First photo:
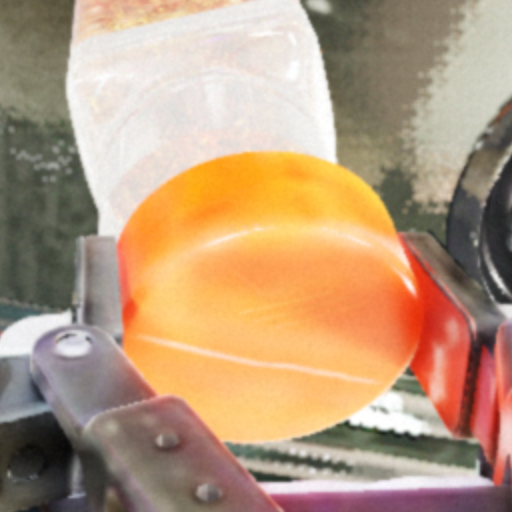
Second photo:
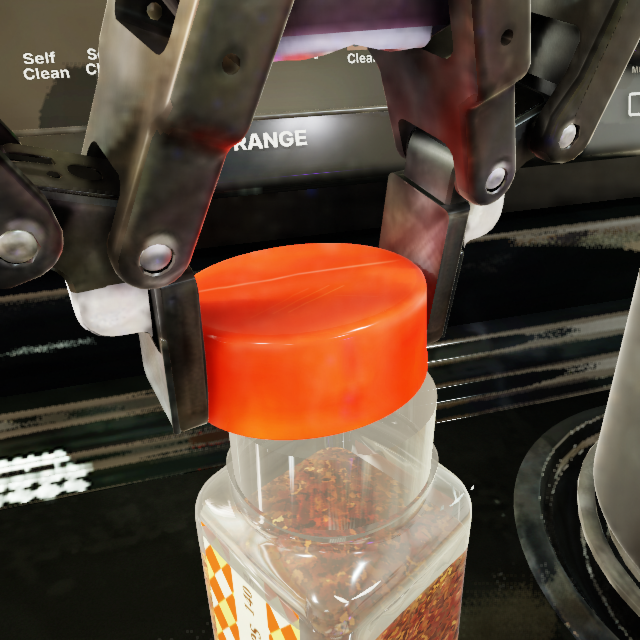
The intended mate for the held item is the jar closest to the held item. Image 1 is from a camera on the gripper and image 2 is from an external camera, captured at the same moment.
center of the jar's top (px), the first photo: [223, 238]
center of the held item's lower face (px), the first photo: [252, 264]
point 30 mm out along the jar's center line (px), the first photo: [241, 343]
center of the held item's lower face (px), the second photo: [306, 369]
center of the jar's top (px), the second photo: [330, 388]
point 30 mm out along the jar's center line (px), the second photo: [327, 272]
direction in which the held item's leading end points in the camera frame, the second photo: [0.08, 0.90, 0.42]
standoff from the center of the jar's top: 0.0061 m
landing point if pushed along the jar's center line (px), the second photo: [307, 391]
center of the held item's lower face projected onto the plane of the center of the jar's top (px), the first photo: [248, 246]
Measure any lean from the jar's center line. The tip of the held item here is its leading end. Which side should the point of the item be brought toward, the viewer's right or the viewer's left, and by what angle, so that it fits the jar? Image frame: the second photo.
The viewer's left, 3°
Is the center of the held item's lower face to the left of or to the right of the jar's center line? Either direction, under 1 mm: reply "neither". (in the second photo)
left
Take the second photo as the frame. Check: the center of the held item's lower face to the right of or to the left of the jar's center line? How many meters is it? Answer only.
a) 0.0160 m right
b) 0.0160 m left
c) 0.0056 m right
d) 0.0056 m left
d
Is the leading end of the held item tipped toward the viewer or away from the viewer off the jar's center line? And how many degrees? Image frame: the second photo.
2 deg toward
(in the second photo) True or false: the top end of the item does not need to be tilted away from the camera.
True
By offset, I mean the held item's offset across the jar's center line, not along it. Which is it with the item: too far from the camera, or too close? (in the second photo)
Too close to the camera, 0.8 mm.
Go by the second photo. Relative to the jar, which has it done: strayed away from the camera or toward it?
toward
